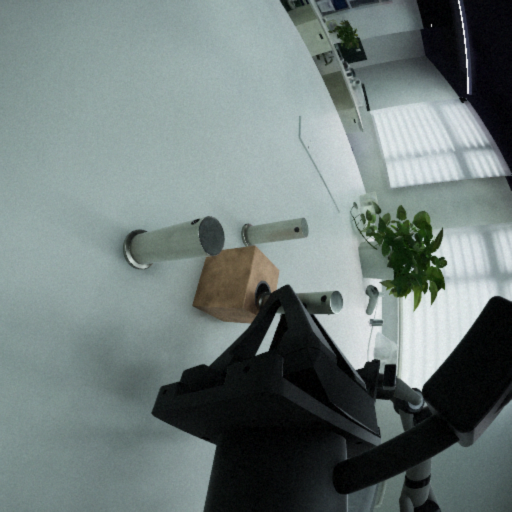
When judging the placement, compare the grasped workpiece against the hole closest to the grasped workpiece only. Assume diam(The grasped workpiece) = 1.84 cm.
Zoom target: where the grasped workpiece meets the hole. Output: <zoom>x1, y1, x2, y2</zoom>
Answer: <zoom>240, 250, 370, 380</zoom>
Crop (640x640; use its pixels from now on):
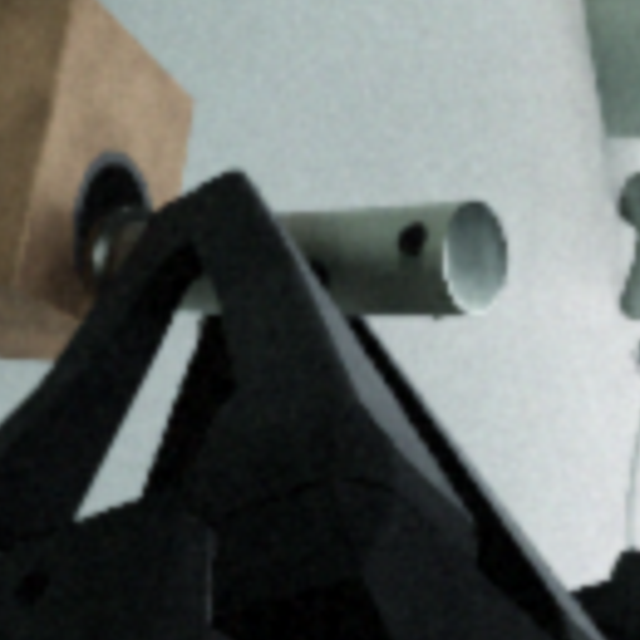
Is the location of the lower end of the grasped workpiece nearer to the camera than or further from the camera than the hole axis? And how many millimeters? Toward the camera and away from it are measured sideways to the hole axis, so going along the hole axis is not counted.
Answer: nearer, 2.7 mm
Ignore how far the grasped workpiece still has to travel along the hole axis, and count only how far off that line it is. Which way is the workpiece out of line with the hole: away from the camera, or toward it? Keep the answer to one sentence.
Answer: It is out of line toward the camera.
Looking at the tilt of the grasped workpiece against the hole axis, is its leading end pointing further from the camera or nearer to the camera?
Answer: further
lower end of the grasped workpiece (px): (127, 265)
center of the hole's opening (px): (115, 232)
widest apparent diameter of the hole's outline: 139 px
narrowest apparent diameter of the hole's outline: 69 px
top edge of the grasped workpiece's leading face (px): (127, 204)
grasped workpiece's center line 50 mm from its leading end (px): (391, 261)
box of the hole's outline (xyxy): [79, 163, 149, 302]
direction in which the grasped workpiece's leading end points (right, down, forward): [-0.61, 0.15, 0.78]
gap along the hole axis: 3.5 mm
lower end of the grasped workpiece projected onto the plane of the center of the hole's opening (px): (107, 265)
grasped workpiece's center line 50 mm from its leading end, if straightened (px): (453, 262)
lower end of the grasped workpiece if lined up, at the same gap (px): (136, 232)
